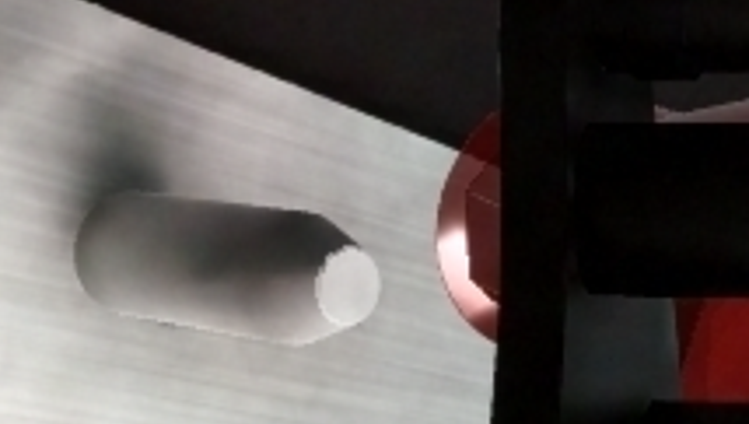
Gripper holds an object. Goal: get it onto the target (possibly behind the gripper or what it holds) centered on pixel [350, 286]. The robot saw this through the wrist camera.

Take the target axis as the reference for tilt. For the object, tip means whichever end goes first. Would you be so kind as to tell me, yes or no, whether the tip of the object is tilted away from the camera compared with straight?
Yes
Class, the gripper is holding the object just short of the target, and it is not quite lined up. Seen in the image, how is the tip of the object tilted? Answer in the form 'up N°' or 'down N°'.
up 10°
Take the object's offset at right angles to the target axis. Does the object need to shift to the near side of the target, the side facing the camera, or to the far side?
near
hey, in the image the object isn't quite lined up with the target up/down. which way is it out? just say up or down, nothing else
up
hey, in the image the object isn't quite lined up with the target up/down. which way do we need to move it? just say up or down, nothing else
down
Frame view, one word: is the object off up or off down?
up
